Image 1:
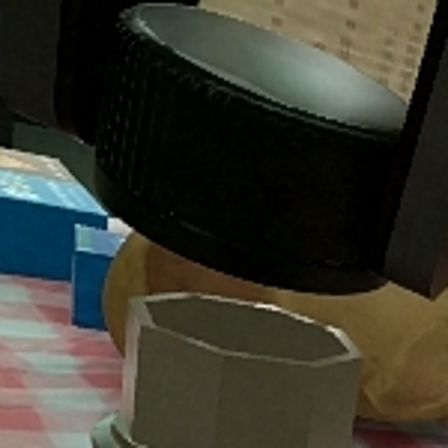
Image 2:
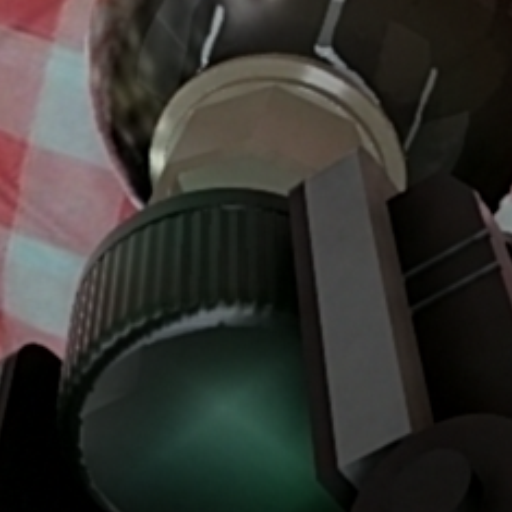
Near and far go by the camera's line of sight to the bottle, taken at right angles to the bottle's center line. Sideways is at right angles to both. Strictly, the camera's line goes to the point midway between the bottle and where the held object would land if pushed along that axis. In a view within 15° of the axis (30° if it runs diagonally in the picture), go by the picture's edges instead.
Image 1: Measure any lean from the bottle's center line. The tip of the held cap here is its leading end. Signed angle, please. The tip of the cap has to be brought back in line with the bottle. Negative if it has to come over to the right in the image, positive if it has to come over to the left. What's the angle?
-4°
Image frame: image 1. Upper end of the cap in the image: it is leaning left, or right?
right
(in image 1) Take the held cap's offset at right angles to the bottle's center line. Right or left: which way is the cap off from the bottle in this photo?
It's off to the left.
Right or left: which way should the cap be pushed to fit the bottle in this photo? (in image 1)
It should be pushed to the right.
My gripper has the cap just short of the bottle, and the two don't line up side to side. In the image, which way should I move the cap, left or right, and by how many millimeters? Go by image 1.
Right, 1 mm
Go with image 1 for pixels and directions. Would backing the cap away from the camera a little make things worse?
No
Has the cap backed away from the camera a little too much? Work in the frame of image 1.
No
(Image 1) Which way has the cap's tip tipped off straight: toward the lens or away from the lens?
Away from the lens, by 11°.
